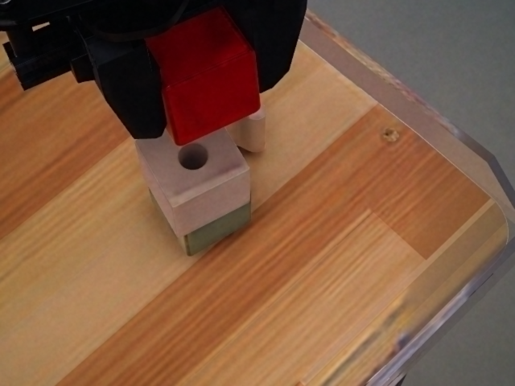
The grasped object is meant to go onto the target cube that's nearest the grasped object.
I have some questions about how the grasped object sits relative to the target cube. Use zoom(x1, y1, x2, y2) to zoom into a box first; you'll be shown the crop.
zoom(80, 20, 320, 260)
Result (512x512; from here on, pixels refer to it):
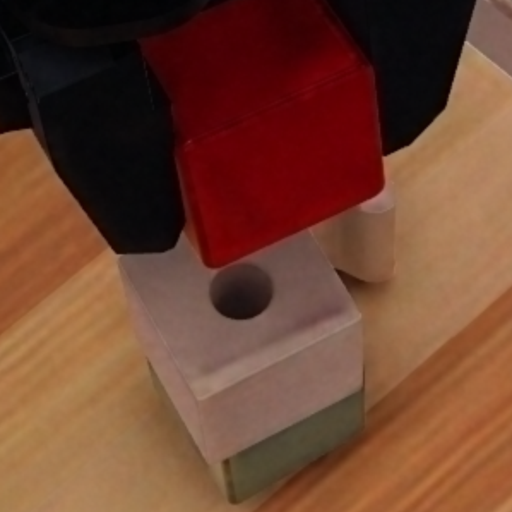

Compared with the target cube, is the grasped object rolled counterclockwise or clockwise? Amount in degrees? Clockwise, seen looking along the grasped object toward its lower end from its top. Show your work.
Across its lower end, its midline runs from [164, 204] to [340, 124]
Matched to the target cube, that would run from [165, 205] to [339, 123]
So it's rolled about 1° clockwise
Answer: clockwise, 1 degree

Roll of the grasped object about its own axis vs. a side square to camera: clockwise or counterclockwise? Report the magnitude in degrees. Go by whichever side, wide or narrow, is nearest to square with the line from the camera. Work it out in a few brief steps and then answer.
Across its lower end, its midline runs from [164, 204] to [340, 124]
Square to the camera, that would run from [156, 181] to [350, 146]
So it's rolled about 18° counterclockwise
Answer: counterclockwise, 18 degrees

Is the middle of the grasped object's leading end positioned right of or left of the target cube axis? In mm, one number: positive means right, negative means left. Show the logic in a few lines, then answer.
Lower end at [253, 164], target cube at [238, 286]
Gap along the axis ≈ 33.6 mm
Pushed straight on, it lands at [265, 269]
Its miss has a component of 28.4 px right
Scale that way ≈ 6.21 px/mm
Offset = 28.4 / 6.21 = 4.6 mm
Answer: 4.6

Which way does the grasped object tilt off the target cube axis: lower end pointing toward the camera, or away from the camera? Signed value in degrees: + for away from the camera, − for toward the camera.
-8

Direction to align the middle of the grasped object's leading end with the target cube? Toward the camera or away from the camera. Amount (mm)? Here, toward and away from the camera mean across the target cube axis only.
toward, 2.4 mm
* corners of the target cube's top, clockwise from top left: [112, 256], [279, 175], [366, 316], [196, 402]
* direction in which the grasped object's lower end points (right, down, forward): [0.06, 0.54, 0.84]
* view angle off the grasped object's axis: 39 degrees
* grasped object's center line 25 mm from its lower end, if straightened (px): [243, 71]
